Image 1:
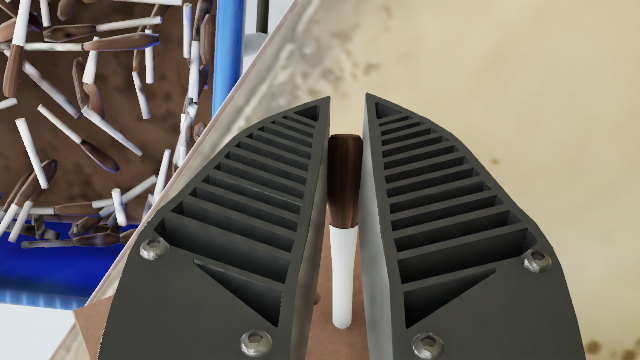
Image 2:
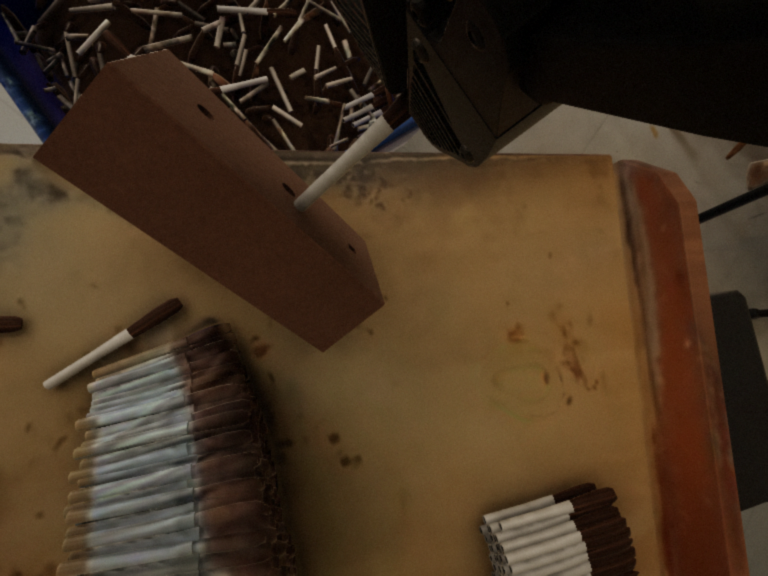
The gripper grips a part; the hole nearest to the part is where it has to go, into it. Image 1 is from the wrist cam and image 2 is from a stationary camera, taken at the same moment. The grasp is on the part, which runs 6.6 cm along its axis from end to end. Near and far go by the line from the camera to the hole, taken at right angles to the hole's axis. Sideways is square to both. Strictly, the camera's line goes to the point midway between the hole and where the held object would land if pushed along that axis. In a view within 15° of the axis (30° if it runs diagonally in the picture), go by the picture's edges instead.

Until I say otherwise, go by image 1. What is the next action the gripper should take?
Tilt the part's back end 7 degrees away from the viewer, pivoting on its leading end. Shift the part 8.1 mm to the left and 8.3 mm away from the viewer. Then push it straight in.
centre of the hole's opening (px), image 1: [308, 297]
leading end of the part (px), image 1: [342, 320]
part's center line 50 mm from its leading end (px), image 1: [343, 192]
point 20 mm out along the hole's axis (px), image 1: [305, 244]
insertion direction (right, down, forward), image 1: [0.03, 0.73, 0.68]
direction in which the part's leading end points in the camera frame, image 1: [0.02, 0.64, 0.77]
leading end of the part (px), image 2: [298, 206]
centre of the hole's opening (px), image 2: [288, 189]
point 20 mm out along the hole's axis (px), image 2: [329, 151]
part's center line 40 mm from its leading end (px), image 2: [387, 122]
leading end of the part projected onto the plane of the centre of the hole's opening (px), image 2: [296, 208]
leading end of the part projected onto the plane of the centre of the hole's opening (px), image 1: [342, 323]
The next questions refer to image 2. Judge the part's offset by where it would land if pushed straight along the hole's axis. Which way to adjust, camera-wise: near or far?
Far.
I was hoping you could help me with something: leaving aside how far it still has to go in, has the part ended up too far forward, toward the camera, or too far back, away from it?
forward
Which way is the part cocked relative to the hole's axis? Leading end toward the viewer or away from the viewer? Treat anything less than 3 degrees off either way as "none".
away
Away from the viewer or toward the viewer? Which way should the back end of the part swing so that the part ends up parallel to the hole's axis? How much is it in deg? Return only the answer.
away, 7 degrees
